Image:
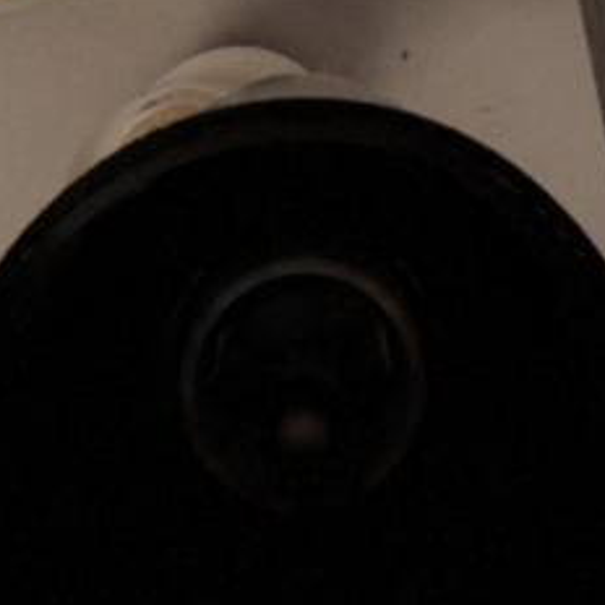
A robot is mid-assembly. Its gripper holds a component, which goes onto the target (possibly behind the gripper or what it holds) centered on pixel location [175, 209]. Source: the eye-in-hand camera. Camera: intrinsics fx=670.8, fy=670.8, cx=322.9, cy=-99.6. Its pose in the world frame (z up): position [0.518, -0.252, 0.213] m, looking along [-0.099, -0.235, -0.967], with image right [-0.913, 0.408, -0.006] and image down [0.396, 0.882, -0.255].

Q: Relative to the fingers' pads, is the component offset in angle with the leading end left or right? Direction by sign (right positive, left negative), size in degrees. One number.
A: -1
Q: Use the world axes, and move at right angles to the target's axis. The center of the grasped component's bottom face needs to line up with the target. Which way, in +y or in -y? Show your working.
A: Move right ≈ -21.9 mm, along [-0.91, 0.41, 0.00]
Move down in the image ≈ -0.1 mm, along [0.41, 0.91, 0.00]
y: -21.9 × 0.41 + -0.1 × 0.91 = -9.1 mm
Answer: -y
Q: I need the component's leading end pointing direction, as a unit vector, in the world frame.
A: [-0.04, -0.19, -0.98]
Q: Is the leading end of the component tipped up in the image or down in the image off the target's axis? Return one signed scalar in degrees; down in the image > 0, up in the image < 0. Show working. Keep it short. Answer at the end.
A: Leading end at (302, 217)
50 mm back along its center line: (303, 444)
If it were straight, that would be at (283, 326)
The difference has a component of 122.5 px down in the image
At about 12.76 px/mm, that's 122.5 / 12.76 = 9.6 mm
Its back end leans asin(9.6 / 50) = 11° that way, so its leading end points up in the image
Answer: -11
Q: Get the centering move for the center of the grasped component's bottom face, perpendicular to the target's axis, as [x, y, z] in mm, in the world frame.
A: [20.0, -9.1, 0.0]
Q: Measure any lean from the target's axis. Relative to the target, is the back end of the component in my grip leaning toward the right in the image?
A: Yes
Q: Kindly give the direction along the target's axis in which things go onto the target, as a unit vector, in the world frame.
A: [0.00, 0.00, -1.00]
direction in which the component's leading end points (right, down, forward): [-0.03, 0.06, 1.00]
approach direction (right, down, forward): [0.01, 0.26, 0.97]
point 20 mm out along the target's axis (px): (145, 236)
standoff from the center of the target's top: 5.2 mm
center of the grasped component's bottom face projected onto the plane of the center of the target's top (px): (303, 211)
